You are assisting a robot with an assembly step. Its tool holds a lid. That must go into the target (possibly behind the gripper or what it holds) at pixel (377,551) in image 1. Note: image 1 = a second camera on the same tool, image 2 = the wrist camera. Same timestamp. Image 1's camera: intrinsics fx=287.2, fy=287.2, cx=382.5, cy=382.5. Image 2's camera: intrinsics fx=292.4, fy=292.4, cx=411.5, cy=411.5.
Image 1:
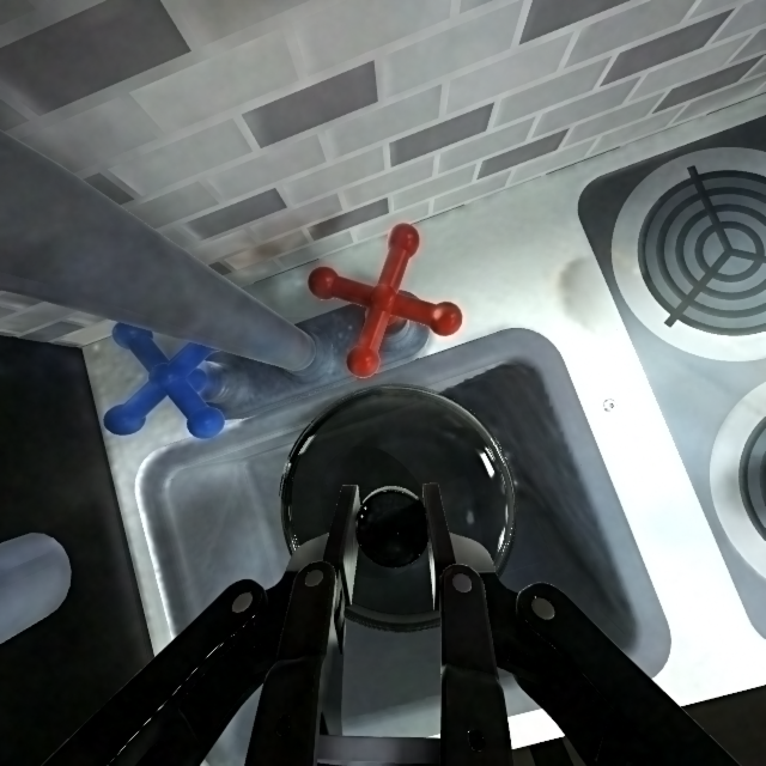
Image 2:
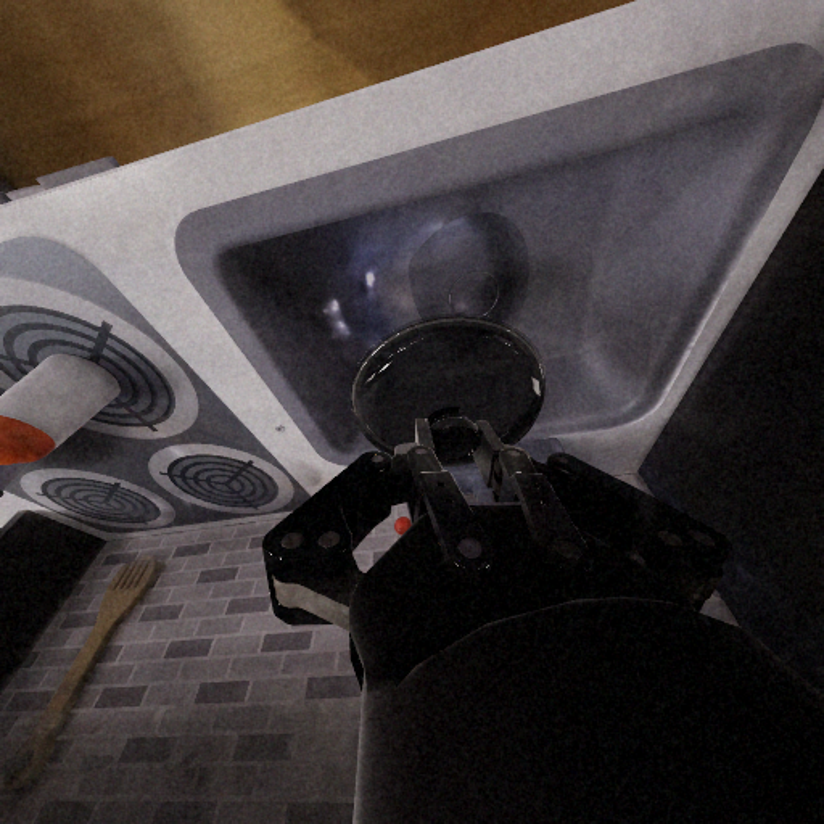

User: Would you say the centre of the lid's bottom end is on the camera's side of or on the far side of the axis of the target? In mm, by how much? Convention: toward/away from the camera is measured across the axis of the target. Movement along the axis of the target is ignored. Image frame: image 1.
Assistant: 32.2 mm to the camera's side
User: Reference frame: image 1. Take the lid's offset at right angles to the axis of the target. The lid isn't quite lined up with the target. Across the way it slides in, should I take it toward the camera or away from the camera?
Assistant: away
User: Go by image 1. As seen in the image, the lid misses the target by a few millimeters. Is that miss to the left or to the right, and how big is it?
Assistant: To the right, 5.0 mm
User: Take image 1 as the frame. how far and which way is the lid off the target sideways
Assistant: 5.0 mm right
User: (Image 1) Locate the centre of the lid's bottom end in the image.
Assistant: [395, 499]
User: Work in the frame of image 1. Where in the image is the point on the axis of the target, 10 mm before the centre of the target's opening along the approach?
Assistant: [375, 561]
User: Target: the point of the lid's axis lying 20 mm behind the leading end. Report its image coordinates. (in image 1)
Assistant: [393, 514]
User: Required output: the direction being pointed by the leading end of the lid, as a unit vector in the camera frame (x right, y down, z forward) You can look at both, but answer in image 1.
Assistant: [0.09, 0.07, 0.99]
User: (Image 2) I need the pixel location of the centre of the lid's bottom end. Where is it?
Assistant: [446, 400]
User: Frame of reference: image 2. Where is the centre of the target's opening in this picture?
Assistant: [472, 352]
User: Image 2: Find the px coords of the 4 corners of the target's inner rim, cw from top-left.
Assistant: [204, 254], [788, 99], [636, 413], [340, 458]
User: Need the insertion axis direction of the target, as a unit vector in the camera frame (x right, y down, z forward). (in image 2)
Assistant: [-0.03, -0.71, 0.70]
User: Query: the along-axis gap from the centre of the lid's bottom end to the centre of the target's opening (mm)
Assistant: 9.0
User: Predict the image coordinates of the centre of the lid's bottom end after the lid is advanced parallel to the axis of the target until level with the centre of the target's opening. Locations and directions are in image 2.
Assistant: [444, 391]
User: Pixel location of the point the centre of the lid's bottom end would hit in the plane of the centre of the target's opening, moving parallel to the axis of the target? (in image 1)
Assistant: [396, 493]
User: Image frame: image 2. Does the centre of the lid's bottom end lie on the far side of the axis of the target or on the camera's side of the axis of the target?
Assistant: Far side
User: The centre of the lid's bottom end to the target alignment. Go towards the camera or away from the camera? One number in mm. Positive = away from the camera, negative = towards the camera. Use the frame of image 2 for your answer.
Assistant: -24.5
